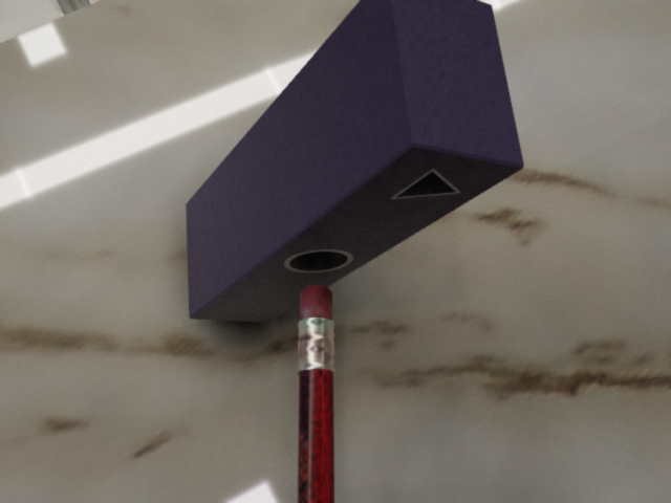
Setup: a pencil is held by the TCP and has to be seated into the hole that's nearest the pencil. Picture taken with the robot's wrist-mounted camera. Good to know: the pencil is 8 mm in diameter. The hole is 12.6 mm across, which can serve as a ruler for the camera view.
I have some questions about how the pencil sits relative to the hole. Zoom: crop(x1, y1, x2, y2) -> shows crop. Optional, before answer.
crop(230, 210, 450, 430)
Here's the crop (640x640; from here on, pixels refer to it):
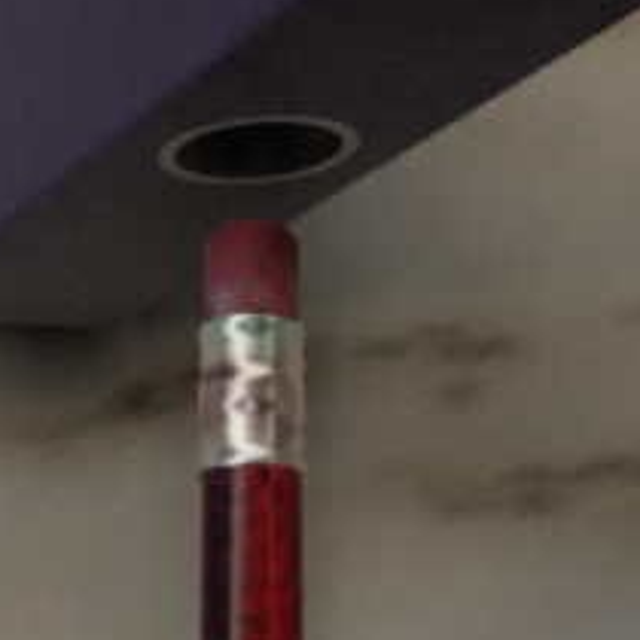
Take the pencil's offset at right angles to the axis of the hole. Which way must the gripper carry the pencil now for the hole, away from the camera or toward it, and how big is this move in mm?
Toward the camera, 8.1 mm.
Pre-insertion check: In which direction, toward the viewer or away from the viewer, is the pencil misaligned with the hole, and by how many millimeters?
Away from the viewer, 8.1 mm
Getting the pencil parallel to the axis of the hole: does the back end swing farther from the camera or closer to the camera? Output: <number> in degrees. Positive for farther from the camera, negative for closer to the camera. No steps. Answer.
5
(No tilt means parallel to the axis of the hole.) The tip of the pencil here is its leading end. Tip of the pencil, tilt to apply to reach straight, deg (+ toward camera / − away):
5°
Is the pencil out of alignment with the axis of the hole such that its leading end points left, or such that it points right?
Right
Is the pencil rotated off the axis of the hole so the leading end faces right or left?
Right
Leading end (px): (252, 232)
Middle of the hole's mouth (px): (258, 151)
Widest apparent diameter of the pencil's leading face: 93 px
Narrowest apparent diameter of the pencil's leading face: 34 px
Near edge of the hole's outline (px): (256, 122)
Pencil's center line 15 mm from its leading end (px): (251, 419)
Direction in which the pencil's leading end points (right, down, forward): [-0.01, -0.91, 0.41]
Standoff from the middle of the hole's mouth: 3.8 mm
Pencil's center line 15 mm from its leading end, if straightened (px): (269, 422)
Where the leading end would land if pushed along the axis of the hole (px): (248, 185)
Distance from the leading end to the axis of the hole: 8.2 mm
